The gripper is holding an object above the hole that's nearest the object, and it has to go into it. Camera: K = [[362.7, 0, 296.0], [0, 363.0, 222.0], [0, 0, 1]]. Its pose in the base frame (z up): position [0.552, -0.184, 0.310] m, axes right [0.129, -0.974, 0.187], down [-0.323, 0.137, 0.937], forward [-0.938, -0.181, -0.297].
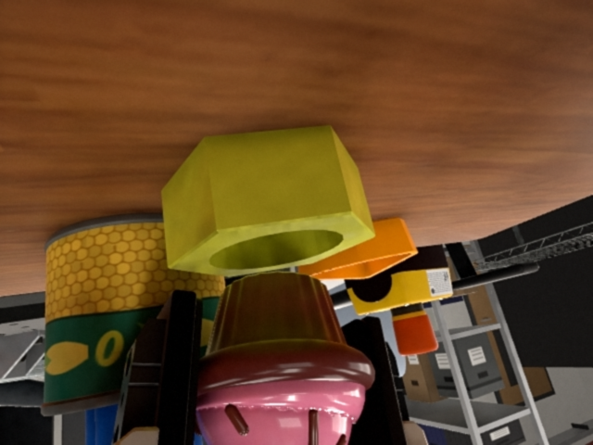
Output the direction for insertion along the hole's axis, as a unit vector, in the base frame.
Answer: [0.00, 0.00, -1.00]
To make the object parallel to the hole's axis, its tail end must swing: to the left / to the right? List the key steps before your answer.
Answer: Leading end at [274, 293]
30 mm back along its center line: [279, 399]
If it were straight, that would be at [292, 397]
The difference has a component of 12.0 px to the left
At about 3.63 px/mm, that's 12.0 / 3.63 = 3.3 mm
Its tail end leans asin(3.3 / 30) = 6° that way, so its leading end points to the right
Final answer: Right
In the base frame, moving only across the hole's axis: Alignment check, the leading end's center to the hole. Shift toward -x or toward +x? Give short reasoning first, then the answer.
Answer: Move to the right ≈ 2.9 mm, along [0.11, -0.99, 0.00]
Move further from the camera ≈ -8.7 mm, along [-0.99, -0.11, 0.00]
x: 2.9 × 0.11 + -8.7 × -0.99 = 8.9 mm
Final answer: +x
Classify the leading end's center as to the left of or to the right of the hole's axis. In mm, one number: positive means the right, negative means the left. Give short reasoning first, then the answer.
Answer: Leading end at [274, 293], hole at [277, 252]
Gap along the axis ≈ 10.9 mm
Pushed straight in, it lands at [269, 260]
Its miss has a component of 9.5 px to the left
Scale that way ≈ 3.23 px/mm
Offset = 9.5 / 3.23 = 2.9 mm
Final answer: -2.9
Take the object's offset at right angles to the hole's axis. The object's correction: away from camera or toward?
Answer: Toward the camera.
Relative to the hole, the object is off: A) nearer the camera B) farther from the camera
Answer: B
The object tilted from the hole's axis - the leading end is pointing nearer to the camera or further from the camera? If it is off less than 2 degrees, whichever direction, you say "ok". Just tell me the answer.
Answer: Further
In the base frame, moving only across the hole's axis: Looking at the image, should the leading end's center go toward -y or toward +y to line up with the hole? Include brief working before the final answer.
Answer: Move to the right ≈ 2.9 mm, along [0.11, -0.99, 0.00]
Move further from the camera ≈ -8.7 mm, along [-0.99, -0.11, 0.00]
y: 2.9 × -0.99 + -8.7 × -0.11 = -1.9 mm
Final answer: -y
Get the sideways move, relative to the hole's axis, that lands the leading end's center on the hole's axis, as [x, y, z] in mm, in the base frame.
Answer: [9.0, -2.0, 0.0]
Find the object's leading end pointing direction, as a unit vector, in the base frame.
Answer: [-0.26, -0.14, -0.96]
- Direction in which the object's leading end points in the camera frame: [-0.08, -0.83, 0.55]
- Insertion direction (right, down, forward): [-0.19, -0.94, 0.30]
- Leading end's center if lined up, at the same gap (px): [283, 288]
